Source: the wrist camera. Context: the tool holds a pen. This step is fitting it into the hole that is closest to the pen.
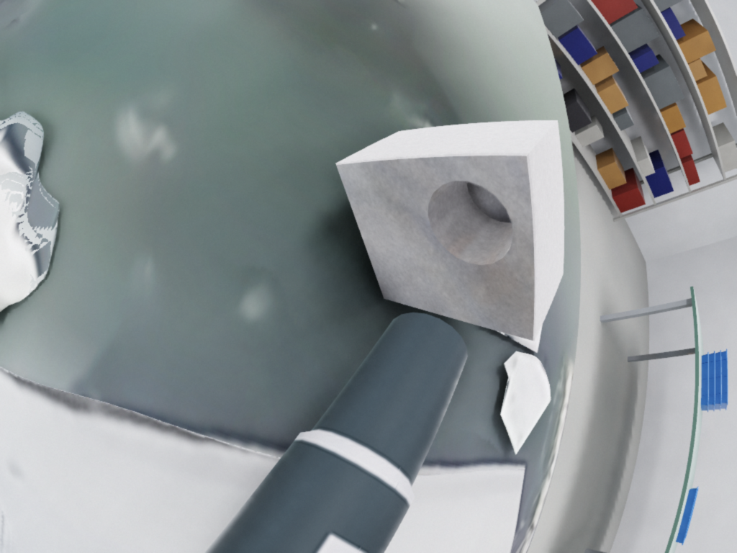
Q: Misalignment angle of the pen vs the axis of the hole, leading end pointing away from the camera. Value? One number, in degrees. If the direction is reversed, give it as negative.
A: 11.1
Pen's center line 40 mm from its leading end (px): (335, 499)
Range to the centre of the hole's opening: 8.4 cm
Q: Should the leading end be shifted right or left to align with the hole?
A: Left
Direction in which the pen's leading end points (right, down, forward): [0.48, -0.54, 0.69]
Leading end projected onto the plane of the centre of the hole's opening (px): (476, 279)
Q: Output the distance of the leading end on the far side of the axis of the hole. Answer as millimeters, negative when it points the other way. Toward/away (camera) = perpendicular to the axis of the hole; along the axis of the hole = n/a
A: 13.4
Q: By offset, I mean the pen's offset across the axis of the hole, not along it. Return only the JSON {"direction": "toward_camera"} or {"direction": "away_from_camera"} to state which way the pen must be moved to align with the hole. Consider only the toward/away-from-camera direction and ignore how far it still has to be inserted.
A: {"direction": "toward_camera"}
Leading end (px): (426, 345)
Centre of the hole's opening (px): (468, 225)
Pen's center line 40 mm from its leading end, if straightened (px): (306, 481)
